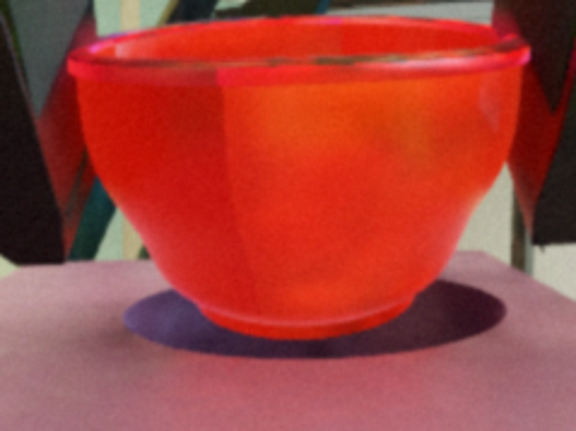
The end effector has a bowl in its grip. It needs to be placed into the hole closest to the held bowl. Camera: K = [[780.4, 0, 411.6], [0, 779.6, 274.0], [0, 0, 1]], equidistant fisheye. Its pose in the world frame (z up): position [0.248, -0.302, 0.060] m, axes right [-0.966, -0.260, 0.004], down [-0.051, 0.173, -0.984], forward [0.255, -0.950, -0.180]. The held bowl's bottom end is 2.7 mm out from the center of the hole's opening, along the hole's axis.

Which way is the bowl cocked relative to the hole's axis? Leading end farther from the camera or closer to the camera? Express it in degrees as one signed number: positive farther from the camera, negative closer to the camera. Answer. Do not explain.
13
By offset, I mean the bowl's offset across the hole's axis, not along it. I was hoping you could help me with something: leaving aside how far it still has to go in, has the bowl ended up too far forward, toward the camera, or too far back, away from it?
forward
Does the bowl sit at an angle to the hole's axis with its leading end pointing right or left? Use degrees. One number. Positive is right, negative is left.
1
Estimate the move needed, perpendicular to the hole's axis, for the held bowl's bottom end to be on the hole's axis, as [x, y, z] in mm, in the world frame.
[0.4, -3.4, 0.0]
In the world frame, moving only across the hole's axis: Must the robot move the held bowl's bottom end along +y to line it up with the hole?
No
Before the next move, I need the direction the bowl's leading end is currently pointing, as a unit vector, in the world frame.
[0.07, -0.21, -0.98]
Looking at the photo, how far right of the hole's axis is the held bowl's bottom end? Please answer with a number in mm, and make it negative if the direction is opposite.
-1
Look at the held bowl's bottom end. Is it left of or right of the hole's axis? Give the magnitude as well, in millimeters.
Left, 1 mm
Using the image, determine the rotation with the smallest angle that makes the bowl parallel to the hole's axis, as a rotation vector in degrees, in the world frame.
[12, 4, 0]
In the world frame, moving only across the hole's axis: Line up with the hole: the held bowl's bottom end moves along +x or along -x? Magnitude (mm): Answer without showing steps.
0 mm
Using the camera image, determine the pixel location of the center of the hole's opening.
(314, 305)
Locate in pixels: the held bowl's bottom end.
(305, 287)
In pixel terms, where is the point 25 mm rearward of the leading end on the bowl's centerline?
(299, 65)
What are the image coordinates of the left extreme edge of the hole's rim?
(127, 308)
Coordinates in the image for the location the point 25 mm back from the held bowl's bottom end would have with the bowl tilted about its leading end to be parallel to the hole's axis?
(303, 64)
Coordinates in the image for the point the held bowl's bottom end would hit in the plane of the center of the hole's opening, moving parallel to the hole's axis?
(306, 311)
